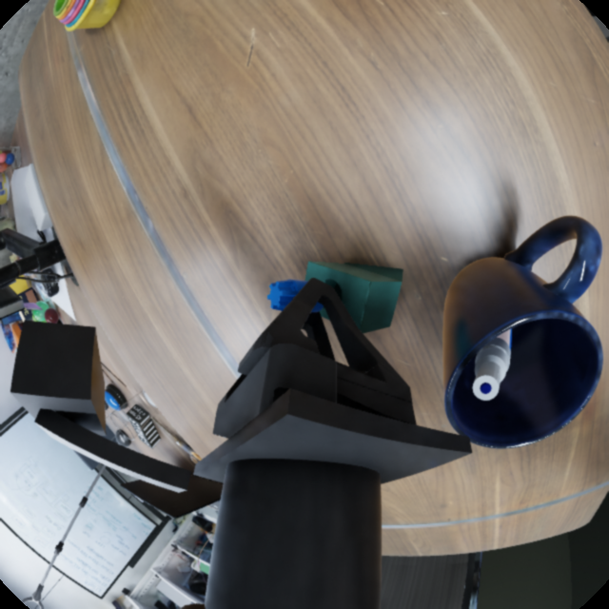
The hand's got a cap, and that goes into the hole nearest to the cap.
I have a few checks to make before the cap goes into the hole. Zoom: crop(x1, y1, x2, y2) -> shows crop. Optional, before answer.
crop(260, 240, 370, 350)
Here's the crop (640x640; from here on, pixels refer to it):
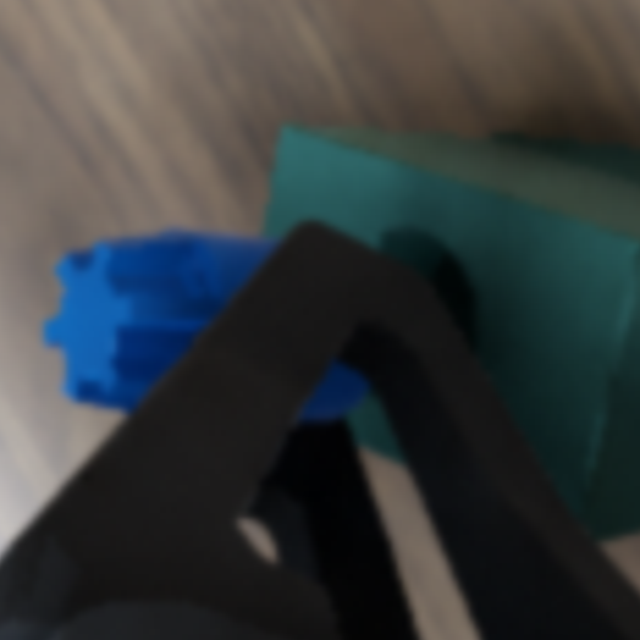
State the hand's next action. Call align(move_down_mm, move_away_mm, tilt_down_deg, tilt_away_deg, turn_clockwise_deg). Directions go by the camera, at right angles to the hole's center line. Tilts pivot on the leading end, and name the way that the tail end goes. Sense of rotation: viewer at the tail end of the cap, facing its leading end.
align(-1.0, 0.3, 5, -5, 0)
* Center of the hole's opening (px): [404, 318]
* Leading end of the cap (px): [327, 332]
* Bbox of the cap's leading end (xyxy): [272, 244, 386, 420]
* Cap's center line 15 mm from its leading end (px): [207, 326]
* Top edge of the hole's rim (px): [399, 227]
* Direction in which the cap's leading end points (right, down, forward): [0.79, 0.02, 0.61]
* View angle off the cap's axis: 50°
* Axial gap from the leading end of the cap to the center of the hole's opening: 12 mm
